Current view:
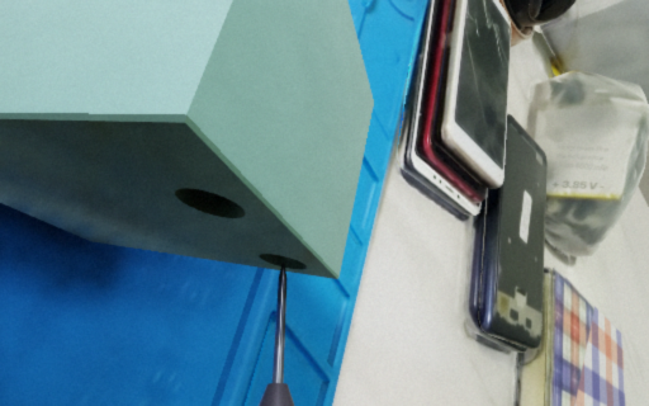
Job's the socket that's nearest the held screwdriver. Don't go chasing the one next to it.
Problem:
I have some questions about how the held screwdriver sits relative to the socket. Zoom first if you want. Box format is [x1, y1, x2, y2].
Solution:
[150, 150, 400, 400]
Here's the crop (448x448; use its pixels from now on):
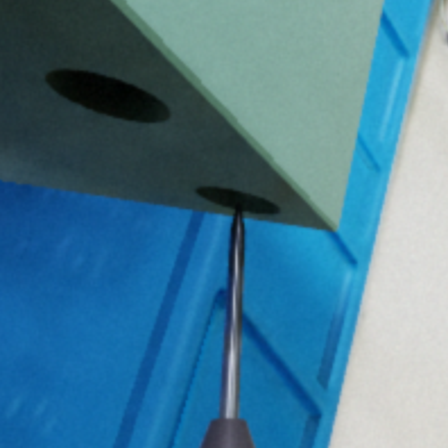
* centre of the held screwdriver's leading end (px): (238, 204)
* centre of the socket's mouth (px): (238, 201)
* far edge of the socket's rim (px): (236, 209)
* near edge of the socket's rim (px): (240, 191)
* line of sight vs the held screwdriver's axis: 63 deg
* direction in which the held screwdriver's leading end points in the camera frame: [-0.02, -0.81, 0.58]
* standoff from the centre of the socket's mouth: 0.07 cm
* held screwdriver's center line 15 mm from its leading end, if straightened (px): (205, 336)
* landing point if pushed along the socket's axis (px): (240, 198)
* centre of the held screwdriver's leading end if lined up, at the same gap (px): (237, 207)
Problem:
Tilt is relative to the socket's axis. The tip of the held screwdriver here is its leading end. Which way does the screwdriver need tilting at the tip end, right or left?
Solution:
Right
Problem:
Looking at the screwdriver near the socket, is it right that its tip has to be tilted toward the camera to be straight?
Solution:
Yes
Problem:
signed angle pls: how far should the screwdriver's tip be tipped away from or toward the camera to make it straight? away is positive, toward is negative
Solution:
-16°
